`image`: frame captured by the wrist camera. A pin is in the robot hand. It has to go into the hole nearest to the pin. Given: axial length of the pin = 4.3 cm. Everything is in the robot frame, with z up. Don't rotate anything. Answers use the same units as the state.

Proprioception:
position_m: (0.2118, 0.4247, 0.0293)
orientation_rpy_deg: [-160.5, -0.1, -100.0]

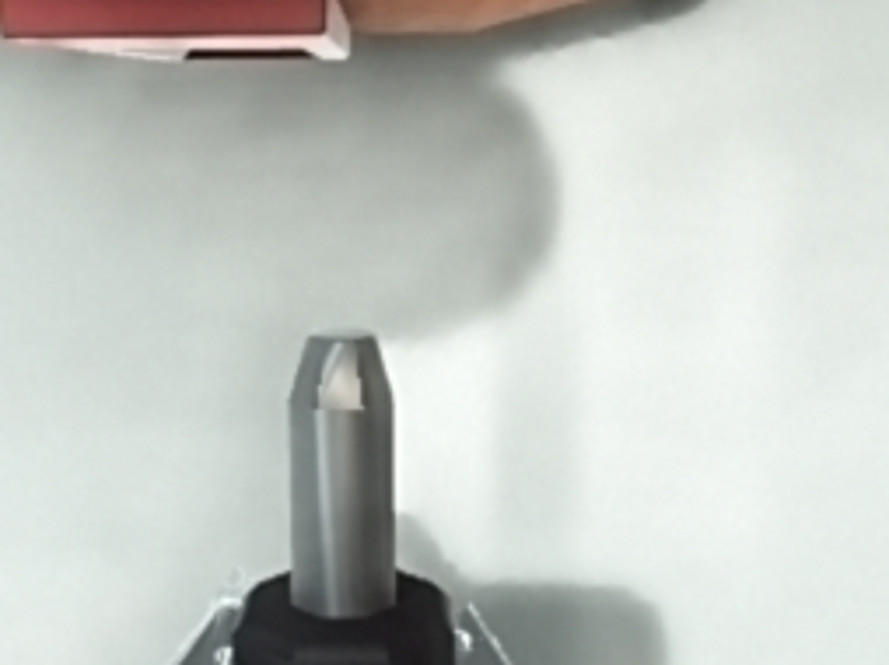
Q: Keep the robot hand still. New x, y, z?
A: (0.2118, 0.4247, 0.0293)
